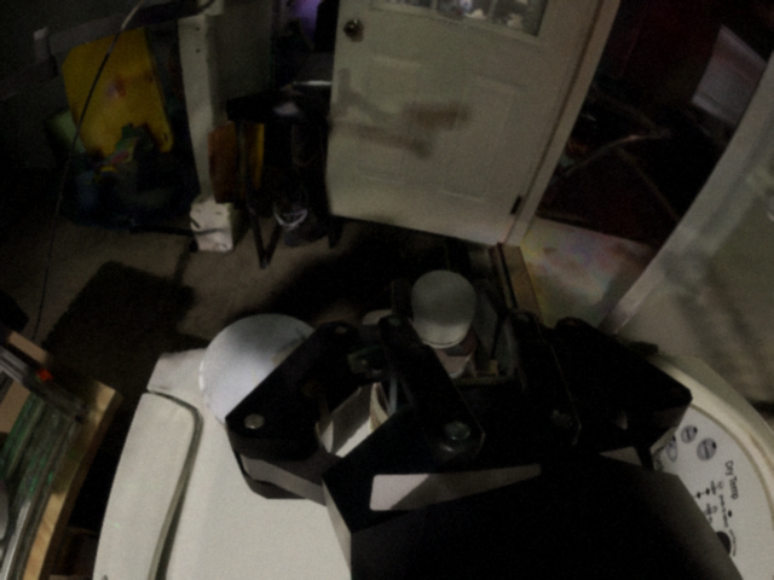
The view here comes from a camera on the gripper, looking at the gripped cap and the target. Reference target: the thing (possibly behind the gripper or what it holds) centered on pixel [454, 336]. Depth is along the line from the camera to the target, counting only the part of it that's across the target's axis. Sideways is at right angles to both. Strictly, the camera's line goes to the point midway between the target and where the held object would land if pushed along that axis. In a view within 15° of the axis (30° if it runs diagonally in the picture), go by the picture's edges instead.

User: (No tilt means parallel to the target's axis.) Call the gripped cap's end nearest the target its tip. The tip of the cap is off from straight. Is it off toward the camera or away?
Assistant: away
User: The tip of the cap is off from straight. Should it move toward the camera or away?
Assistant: toward
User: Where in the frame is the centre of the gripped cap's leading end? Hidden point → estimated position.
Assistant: [438, 318]
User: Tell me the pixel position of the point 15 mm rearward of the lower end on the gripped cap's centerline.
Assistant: [443, 302]
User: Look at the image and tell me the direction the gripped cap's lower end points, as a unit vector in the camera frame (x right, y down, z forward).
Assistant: [-0.04, 0.54, 0.84]
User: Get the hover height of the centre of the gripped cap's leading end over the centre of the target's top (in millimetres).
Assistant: 9.9
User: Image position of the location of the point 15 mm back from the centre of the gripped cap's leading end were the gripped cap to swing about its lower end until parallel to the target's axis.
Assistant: [446, 299]
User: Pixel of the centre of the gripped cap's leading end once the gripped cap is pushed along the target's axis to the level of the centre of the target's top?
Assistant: [433, 330]
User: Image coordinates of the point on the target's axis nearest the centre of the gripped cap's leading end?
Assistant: [459, 324]
